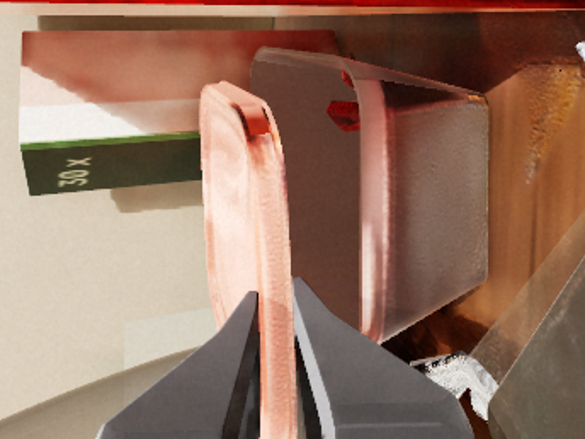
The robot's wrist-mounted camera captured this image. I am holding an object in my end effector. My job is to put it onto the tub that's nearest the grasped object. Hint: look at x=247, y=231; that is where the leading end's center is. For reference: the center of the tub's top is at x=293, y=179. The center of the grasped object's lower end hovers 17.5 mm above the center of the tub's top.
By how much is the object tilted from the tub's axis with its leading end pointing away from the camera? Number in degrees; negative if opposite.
-7

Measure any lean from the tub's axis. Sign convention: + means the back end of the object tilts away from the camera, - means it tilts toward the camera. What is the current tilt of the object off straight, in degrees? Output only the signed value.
+7

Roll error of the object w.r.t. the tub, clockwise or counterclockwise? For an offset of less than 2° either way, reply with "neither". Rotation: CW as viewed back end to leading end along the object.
neither

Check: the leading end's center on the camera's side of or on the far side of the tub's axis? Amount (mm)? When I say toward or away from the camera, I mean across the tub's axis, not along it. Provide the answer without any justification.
far side, 7.3 mm

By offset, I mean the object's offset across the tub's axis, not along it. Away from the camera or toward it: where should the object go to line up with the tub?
Toward it

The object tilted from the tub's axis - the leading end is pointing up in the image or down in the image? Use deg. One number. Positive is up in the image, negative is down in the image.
0

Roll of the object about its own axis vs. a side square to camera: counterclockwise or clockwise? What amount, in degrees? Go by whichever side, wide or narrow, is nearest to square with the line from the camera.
clockwise, 21°

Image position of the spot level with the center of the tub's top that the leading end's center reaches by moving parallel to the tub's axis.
x=291, y=225

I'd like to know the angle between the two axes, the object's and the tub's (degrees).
7°
